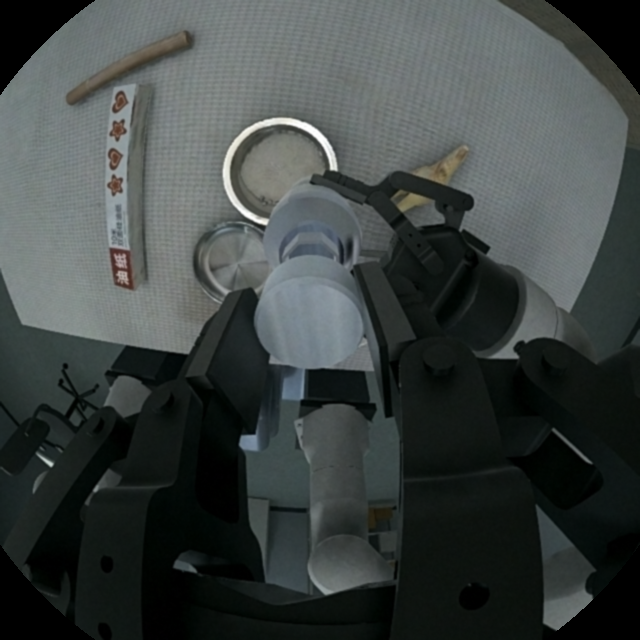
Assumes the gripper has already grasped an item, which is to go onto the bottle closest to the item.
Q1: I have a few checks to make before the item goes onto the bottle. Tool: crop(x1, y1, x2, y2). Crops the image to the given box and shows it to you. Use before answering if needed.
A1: crop(230, 210, 430, 410)
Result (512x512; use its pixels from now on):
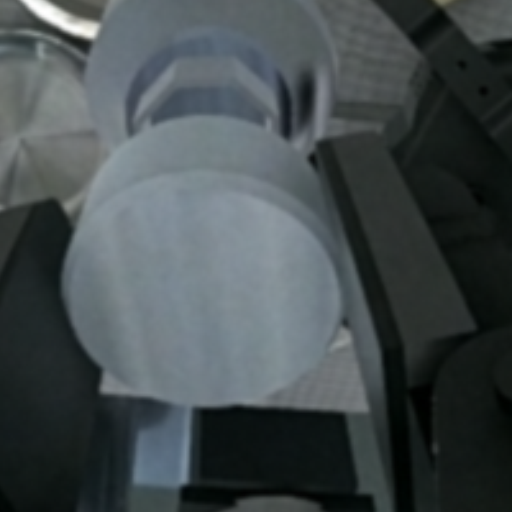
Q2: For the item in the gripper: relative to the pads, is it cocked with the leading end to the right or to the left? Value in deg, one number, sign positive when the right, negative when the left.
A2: 0
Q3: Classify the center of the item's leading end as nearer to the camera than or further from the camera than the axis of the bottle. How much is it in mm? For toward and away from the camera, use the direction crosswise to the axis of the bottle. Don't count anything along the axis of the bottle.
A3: 2.3 mm nearer
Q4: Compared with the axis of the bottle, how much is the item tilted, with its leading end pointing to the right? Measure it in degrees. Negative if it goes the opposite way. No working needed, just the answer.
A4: 1
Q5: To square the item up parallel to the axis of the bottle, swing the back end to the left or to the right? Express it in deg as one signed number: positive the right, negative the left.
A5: 1
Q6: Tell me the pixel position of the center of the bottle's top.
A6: (207, 147)
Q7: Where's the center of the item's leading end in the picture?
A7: (207, 231)
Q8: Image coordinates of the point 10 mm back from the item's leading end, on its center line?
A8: (205, 275)
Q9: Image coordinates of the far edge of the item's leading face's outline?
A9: (205, 328)
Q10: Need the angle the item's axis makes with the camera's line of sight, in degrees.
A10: 30
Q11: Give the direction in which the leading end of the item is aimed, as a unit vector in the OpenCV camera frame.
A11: [0.00, -0.56, 0.83]
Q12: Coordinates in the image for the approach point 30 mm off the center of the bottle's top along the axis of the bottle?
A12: (205, 240)
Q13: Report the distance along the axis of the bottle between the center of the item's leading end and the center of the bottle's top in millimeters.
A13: 31.3 mm
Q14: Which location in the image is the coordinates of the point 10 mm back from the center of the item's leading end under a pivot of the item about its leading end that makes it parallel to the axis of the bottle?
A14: (206, 276)
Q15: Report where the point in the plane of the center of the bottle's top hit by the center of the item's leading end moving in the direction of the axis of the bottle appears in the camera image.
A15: (209, 135)
